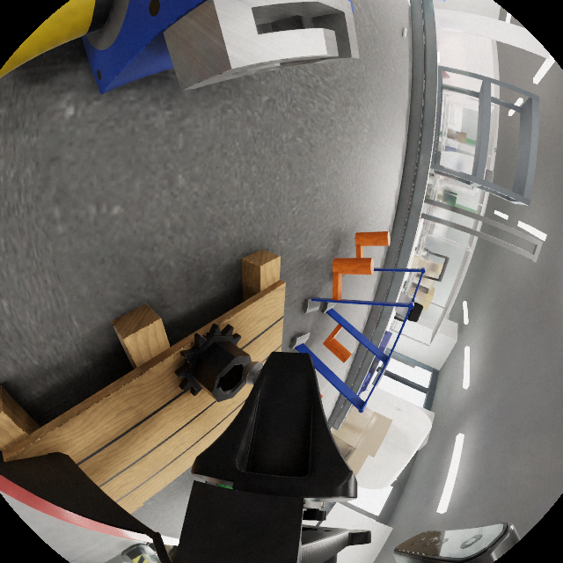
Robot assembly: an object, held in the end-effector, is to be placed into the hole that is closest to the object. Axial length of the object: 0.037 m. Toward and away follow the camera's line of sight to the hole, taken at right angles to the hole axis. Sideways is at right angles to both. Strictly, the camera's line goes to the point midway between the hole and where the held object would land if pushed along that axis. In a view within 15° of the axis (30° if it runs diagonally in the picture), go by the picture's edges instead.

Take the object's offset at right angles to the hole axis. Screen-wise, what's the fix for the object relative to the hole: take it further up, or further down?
Take it further down on the screen.

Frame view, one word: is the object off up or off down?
up

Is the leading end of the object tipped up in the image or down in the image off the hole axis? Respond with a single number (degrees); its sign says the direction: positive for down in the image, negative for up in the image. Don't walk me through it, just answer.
+1

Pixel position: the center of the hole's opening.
(232,379)

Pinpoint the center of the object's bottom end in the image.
(247,369)

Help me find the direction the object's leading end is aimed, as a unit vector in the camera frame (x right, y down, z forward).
[-0.81, -0.32, 0.50]

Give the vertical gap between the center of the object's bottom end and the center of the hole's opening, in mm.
6.3 mm

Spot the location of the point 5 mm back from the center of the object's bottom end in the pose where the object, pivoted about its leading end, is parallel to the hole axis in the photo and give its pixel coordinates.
(253,373)

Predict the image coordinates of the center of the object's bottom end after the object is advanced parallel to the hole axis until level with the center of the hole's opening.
(240,364)
